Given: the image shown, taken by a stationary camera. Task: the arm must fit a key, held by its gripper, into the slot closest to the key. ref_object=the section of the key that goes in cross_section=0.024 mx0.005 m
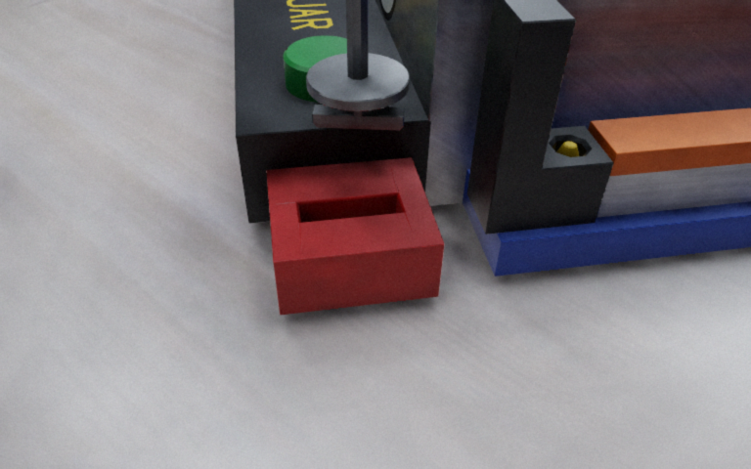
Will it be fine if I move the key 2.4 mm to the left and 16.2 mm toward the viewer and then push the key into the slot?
Not yet. Twist the key 13° anticlockwise, as seen from its top. Then make that move, and guide it straight in.

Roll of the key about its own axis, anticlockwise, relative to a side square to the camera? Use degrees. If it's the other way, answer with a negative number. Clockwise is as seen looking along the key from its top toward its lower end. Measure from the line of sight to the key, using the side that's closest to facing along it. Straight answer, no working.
-5

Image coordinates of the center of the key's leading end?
[358, 126]

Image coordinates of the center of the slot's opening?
[350, 207]

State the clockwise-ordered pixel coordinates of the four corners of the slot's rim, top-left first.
[297, 202], [397, 193], [403, 211], [299, 221]

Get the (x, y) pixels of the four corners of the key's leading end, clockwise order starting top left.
[315, 120], [402, 123], [402, 132], [313, 129]

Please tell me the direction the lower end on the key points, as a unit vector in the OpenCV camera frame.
[-0.01, 0.75, 0.66]

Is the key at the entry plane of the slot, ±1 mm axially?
no

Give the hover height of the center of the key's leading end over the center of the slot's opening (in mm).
14.5 mm

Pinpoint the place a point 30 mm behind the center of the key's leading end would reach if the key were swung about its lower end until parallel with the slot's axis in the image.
[358, 16]

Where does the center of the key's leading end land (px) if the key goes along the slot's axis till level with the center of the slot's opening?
[358, 171]
